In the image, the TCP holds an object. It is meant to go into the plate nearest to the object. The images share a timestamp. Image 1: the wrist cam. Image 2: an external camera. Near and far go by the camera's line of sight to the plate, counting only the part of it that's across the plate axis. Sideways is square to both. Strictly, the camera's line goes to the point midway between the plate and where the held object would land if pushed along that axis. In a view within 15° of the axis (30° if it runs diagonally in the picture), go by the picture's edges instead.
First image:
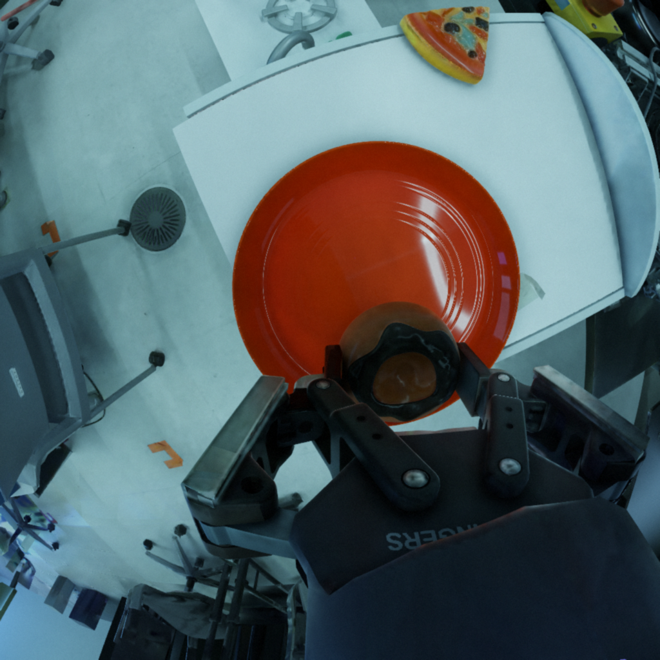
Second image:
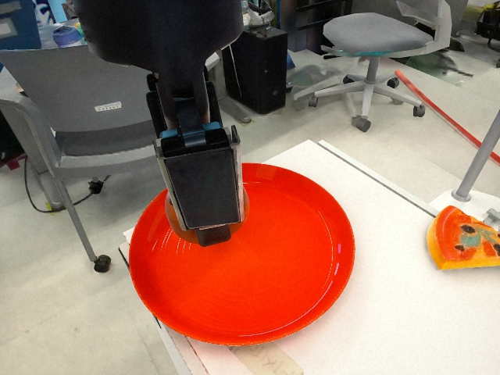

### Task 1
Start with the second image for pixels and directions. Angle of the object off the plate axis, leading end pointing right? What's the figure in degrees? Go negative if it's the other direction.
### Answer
+5
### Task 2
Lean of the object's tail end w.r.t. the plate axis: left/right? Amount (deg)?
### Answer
left, 5°
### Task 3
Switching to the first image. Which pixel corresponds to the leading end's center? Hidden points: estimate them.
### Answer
(394, 355)
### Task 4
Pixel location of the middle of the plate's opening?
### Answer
(387, 296)
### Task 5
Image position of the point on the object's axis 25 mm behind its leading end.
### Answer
(405, 381)
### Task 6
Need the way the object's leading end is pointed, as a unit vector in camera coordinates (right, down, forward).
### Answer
[-0.02, -0.41, 0.91]
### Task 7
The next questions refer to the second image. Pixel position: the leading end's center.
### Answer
(209, 211)
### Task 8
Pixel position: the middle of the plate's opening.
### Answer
(242, 233)
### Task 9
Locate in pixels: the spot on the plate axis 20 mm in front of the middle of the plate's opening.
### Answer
(241, 216)
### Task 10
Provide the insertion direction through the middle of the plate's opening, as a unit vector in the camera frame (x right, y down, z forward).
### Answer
[0.04, 0.74, 0.68]
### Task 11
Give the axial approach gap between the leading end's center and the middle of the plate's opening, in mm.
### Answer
32.0 mm
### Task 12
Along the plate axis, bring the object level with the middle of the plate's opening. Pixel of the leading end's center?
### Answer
(214, 238)
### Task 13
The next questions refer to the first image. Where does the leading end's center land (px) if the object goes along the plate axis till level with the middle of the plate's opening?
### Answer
(384, 334)
